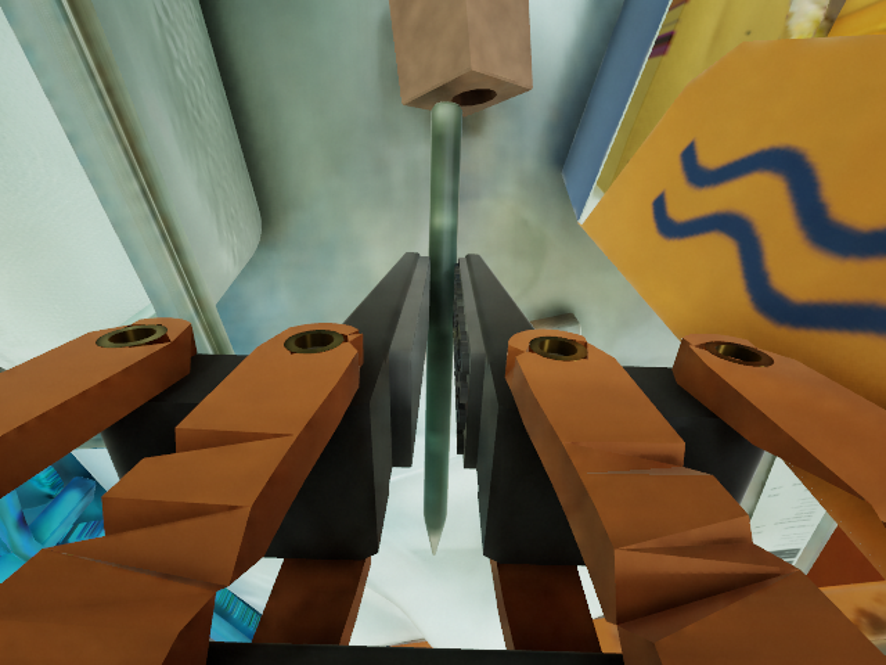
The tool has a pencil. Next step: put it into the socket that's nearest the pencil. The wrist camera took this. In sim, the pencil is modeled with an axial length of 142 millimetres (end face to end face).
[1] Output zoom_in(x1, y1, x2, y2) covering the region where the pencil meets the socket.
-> zoom_in(350, 30, 570, 250)
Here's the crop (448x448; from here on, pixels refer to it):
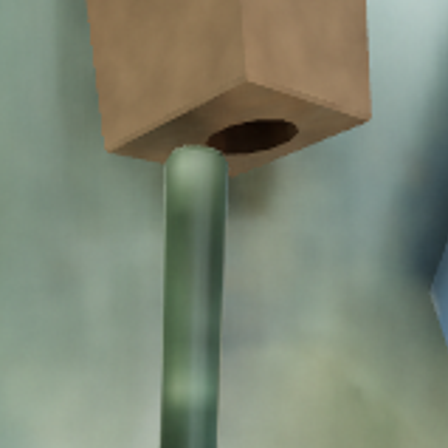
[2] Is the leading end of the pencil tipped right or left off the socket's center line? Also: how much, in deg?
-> right, 8 degrees
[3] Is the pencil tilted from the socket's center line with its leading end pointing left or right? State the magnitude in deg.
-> right, 8 degrees
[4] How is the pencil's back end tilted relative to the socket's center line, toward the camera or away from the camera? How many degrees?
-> toward, 2 degrees
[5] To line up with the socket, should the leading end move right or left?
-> right
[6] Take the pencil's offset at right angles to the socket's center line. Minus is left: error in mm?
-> -7.5 mm
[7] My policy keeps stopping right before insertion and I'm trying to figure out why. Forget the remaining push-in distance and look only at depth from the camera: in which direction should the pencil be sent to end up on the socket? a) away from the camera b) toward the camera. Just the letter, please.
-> a
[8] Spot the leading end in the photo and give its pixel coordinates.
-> (197, 155)
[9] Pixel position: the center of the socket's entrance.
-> (251, 138)
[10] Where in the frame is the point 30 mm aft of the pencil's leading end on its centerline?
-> (189, 396)
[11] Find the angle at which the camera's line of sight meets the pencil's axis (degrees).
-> 72 degrees
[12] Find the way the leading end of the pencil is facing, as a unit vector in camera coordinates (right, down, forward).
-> [0.03, -0.97, -0.23]
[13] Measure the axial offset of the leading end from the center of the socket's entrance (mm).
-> 3.8 mm
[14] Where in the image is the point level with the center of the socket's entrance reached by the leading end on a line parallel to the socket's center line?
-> (193, 121)
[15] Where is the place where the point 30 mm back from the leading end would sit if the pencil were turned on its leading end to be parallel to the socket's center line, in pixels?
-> (220, 395)
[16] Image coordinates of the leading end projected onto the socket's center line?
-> (253, 168)
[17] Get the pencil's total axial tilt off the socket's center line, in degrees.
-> 8 degrees
